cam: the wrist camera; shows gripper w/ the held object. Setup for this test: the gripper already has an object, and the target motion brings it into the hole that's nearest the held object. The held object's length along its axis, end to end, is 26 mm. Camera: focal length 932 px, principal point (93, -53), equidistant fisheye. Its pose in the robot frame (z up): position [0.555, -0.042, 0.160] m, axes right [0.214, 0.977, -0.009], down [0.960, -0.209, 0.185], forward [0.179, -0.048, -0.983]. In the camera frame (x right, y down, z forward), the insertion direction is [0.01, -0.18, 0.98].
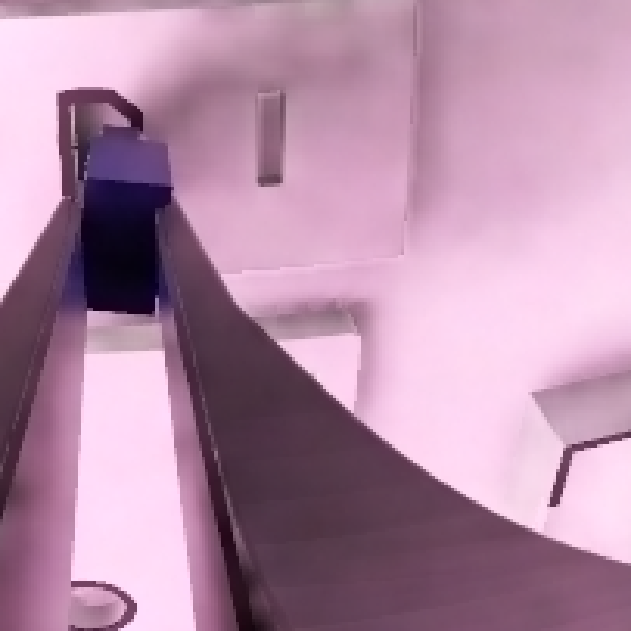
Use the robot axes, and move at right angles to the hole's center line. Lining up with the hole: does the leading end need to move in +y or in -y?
-y
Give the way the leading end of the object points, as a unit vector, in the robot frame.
[0.02, 0.02, -1.00]
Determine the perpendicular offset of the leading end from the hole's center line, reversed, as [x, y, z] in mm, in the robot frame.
[-2.8, -2.6, 0.0]
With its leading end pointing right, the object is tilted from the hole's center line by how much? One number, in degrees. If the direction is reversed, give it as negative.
+1
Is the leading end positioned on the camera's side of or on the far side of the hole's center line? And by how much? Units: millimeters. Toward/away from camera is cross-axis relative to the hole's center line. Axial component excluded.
2.2 mm to the far side
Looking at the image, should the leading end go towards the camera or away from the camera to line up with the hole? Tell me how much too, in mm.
2.2 mm towards
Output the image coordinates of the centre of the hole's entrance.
(102, 153)
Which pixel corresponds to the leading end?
(121, 173)
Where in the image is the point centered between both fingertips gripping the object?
(113, 211)
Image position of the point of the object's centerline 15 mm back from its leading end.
(121, 213)
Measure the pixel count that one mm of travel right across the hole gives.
6.0
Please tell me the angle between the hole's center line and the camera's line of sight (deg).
23
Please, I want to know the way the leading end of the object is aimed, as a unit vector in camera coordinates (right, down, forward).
[0.03, -0.17, 0.98]
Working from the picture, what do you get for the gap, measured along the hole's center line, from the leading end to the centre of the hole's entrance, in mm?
3.6
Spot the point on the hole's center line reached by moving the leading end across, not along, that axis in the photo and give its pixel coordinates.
(102, 161)
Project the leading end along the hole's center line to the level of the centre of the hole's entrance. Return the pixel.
(120, 164)
